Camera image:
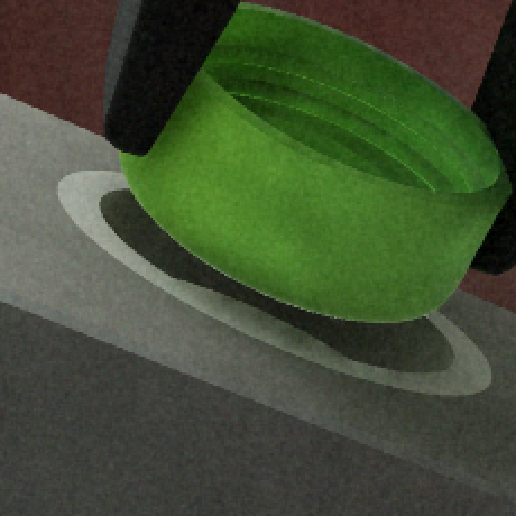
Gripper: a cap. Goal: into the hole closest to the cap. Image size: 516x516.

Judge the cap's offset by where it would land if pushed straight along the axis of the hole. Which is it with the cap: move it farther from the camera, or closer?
Move it closer to the camera, 1.3 mm.
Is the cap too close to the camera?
No.
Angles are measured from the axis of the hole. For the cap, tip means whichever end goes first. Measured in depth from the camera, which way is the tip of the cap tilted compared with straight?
Away from the camera
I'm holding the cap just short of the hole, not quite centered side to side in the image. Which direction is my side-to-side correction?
Rightward.
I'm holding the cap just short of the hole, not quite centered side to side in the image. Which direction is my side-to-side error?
Leftward.
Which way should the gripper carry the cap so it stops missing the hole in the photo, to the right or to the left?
It should carry it to the right.
